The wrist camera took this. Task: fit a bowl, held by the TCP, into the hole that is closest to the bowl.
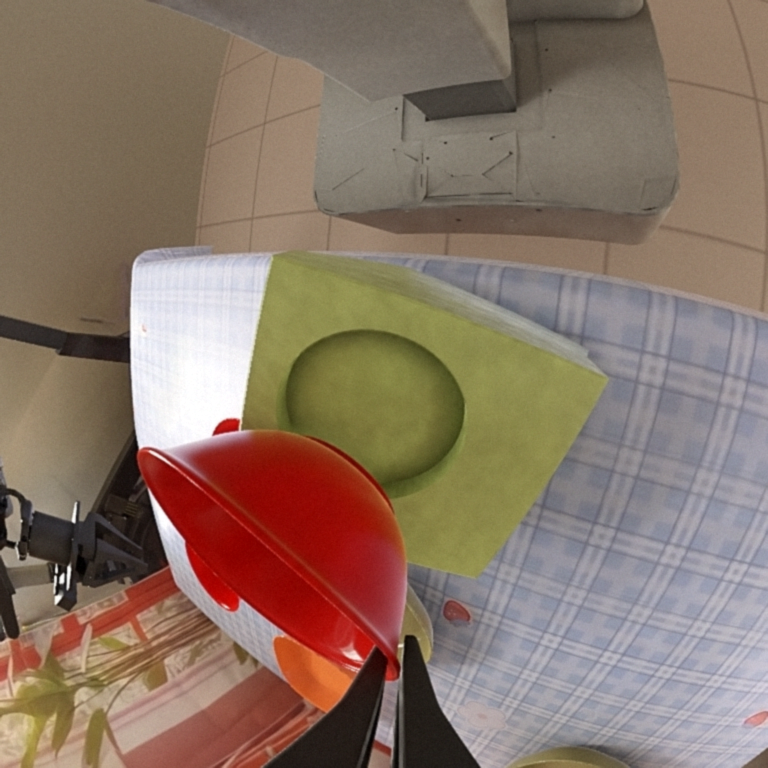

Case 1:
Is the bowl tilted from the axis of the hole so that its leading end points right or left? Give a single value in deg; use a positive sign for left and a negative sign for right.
-20
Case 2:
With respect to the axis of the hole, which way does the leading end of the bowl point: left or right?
Right
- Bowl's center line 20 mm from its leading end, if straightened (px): (321, 528)
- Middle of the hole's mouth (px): (368, 424)
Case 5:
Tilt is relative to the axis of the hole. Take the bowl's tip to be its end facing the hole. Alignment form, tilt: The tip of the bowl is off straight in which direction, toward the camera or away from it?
The tip is off straight by 18° toward the camera.
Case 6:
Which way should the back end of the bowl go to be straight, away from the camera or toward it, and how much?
Toward the camera, 18 degrees.
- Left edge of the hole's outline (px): (277, 393)
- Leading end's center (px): (333, 492)
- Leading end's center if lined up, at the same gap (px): (359, 454)
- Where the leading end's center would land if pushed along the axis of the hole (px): (345, 460)
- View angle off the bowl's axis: 63°
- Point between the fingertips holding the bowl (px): (396, 647)
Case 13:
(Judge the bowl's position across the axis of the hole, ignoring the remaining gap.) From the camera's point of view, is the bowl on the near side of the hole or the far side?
The far side.
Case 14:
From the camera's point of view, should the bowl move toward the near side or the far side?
Toward the near side.
